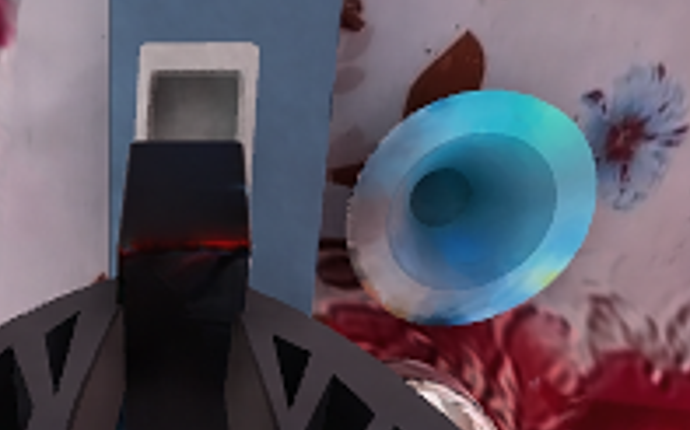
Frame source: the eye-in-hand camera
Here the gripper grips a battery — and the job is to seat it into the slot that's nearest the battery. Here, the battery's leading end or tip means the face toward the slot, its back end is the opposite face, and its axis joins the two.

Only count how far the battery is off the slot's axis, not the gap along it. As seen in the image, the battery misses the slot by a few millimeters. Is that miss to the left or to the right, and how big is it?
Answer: To the left, 2.5 mm
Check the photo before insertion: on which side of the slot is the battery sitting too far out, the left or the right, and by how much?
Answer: The left, 2.5 mm
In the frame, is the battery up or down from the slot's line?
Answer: It's down from the line in the frame.
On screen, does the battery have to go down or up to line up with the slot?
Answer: Up
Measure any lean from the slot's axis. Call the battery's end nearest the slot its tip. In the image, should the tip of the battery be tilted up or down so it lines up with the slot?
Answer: down
